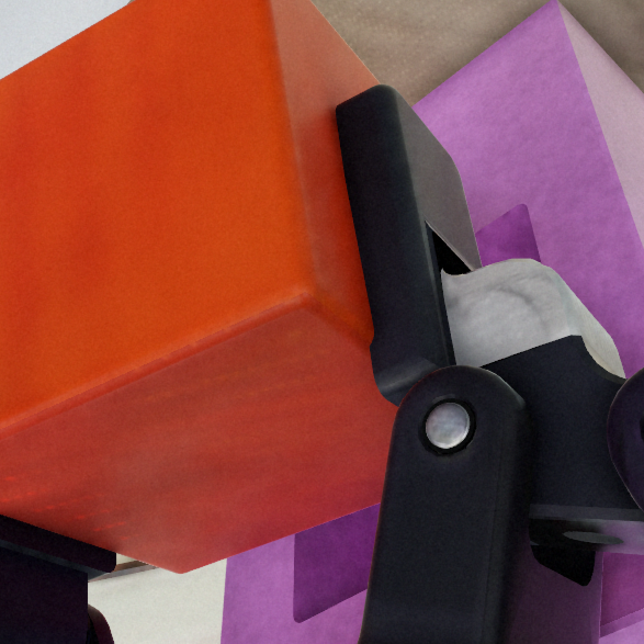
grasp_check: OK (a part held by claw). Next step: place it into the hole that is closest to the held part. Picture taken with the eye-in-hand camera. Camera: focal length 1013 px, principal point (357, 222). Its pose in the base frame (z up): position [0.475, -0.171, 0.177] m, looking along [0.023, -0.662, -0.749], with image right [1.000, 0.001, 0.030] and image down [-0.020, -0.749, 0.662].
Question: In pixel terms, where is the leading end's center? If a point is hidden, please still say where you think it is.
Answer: (316, 351)
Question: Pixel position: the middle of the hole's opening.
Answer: (416, 401)
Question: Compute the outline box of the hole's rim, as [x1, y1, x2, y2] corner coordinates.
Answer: [292, 198, 593, 626]
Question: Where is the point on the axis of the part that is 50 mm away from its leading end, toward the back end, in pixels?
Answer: (81, 189)
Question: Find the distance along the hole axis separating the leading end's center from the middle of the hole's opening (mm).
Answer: 21.1 mm
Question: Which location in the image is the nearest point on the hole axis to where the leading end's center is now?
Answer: (323, 338)
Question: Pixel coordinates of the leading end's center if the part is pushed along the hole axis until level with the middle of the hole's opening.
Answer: (410, 414)
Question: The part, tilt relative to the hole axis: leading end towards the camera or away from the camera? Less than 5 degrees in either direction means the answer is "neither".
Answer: away
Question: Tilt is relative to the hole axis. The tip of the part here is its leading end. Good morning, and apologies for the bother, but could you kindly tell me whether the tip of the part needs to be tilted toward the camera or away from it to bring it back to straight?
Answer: Toward
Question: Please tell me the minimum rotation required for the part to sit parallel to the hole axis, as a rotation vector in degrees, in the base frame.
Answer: [-10, -10, 12]
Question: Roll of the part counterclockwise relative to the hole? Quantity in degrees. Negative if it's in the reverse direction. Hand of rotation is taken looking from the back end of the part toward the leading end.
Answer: -2
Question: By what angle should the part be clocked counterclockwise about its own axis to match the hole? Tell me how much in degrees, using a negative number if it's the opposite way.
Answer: +2
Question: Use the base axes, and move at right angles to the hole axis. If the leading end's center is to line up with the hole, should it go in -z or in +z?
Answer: -z
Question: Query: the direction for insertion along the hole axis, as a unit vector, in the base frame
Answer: [0.69, -0.73, 0.00]
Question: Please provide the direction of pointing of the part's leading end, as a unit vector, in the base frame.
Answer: [0.50, -0.83, -0.24]
